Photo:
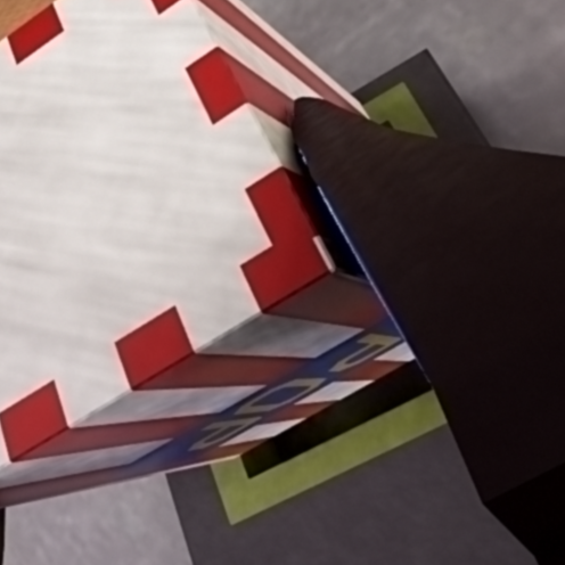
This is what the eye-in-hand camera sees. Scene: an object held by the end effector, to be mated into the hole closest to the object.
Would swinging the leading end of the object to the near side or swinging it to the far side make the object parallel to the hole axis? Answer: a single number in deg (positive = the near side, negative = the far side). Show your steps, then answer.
If it were straight, the object would be seen about 21° from end-on
It's seen about 20° from end-on
Its back end leans 21 - 20 = 1° to the near side, so its leading end points to the far side
Final answer: 1
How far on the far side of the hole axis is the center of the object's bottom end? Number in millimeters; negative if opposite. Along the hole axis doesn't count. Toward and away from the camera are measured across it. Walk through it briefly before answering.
Leading end at (298, 272), hole at (321, 291)
Gap along the axis ≈ 6.8 mm
Pushed straight in, it lands at (308, 275)
Its miss has a component of 15.9 px to the far side
Scale that way ≈ 4.03 px/mm
Offset = 15.9 / 4.03 = 3.9 mm
Final answer: 3.9
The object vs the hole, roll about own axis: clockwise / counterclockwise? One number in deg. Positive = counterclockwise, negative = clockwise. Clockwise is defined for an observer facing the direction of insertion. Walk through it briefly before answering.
Across its leading end, its midline runs from (248, 172) to (357, 389)
Matched to the hole, that would run from (251, 170) to (353, 392)
So it's rolled about 2° counterclockwise
Final answer: 2
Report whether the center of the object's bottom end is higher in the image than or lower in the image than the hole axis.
Higher
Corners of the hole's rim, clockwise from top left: (166, 249), (388, 119), (520, 346), (248, 479)
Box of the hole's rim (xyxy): [166, 119, 520, 479]
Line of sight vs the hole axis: 20°
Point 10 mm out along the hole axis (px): (306, 287)
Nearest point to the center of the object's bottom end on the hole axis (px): (311, 289)
